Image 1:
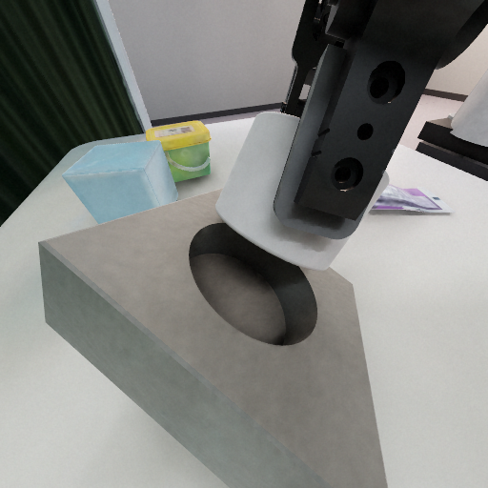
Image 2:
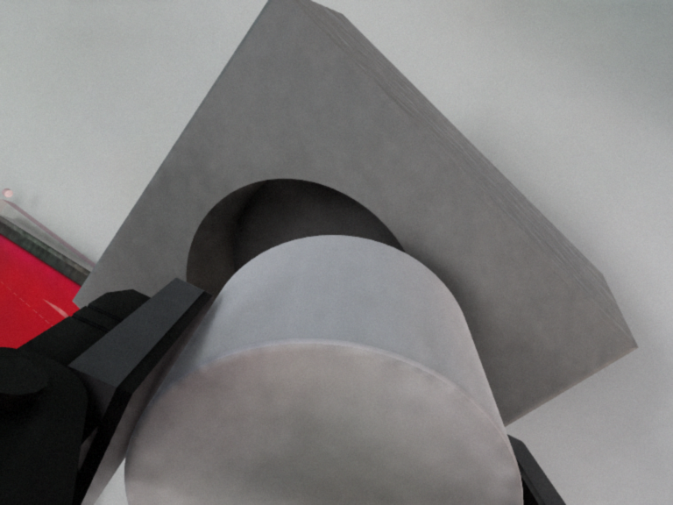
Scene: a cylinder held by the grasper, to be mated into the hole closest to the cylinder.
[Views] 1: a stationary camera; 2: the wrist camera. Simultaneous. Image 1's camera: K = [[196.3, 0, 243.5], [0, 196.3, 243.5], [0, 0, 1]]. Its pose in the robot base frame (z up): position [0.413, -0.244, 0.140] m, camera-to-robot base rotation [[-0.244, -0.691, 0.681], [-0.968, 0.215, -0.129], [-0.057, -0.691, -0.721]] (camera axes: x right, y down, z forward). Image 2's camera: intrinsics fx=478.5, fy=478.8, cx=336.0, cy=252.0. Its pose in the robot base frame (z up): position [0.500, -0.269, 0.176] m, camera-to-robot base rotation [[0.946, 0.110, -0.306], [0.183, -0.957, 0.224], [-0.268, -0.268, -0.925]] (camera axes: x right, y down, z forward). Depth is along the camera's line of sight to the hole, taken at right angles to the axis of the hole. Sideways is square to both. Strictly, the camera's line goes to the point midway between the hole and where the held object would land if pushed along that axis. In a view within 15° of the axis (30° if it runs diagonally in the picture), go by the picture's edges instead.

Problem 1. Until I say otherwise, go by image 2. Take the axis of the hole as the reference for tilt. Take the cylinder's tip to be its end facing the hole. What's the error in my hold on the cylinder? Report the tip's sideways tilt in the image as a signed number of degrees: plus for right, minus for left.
-14°
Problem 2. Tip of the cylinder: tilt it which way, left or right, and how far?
14° to the right
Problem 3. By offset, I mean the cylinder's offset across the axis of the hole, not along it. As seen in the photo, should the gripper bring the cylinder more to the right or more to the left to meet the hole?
It should bring it more to the left.
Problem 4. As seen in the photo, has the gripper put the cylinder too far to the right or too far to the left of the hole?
It has put it too far to the right.
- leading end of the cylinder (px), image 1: [270, 234]
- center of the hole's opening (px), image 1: [259, 270]
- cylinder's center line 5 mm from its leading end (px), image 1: [276, 224]
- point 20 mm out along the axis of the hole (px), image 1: [288, 235]
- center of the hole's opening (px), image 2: [295, 306]
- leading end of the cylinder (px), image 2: [336, 355]
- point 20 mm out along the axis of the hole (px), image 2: [254, 348]
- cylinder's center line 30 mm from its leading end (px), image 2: [323, 472]
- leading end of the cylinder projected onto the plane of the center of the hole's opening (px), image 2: [350, 333]
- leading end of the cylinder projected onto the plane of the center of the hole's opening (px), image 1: [258, 249]
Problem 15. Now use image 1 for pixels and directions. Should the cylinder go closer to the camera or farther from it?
Closer
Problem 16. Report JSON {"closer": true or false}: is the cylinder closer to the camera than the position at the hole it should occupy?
{"closer": false}
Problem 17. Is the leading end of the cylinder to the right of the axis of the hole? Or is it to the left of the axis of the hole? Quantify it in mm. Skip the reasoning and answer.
left, 5.9 mm
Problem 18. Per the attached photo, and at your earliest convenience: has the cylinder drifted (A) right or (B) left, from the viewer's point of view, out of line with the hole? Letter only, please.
B
